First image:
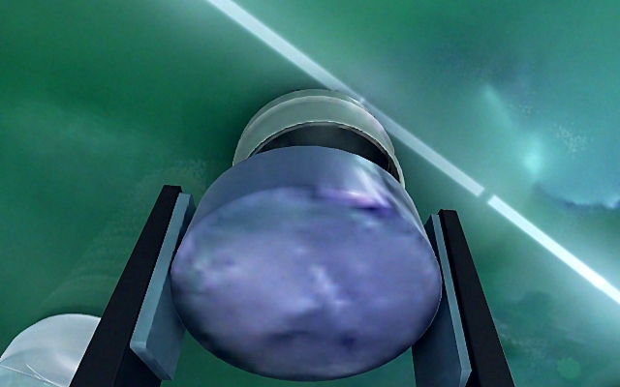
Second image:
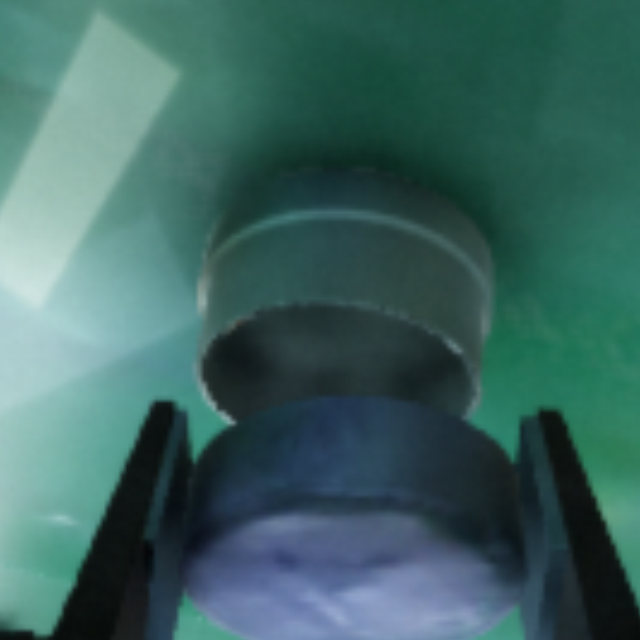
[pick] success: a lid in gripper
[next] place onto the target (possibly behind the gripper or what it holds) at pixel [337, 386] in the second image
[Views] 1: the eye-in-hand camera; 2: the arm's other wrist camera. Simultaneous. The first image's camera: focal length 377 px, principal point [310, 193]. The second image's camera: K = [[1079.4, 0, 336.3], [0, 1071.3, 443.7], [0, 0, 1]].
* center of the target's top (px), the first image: [318, 202]
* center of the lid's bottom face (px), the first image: [306, 248]
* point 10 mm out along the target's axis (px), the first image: [320, 218]
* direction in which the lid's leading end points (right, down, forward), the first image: [0.01, -0.54, 0.84]
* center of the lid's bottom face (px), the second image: [354, 496]
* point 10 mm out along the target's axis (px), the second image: [334, 428]
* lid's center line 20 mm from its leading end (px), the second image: [352, 590]
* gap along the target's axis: 25.4 mm
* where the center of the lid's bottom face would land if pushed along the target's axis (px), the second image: [362, 385]
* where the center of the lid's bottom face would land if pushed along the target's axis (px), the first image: [303, 203]
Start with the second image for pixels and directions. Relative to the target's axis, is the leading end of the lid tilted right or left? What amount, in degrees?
left, 3°
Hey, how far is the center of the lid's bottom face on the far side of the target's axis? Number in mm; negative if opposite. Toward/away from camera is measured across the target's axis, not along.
-1.0
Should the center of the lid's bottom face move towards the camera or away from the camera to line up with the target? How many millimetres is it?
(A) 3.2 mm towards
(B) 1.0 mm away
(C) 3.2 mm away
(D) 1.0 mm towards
B
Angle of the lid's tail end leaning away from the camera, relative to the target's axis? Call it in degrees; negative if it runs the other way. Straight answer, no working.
-5
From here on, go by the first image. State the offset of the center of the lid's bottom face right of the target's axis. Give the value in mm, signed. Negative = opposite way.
-5.1
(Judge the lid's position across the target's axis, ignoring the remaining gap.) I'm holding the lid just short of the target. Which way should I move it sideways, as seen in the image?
Right.
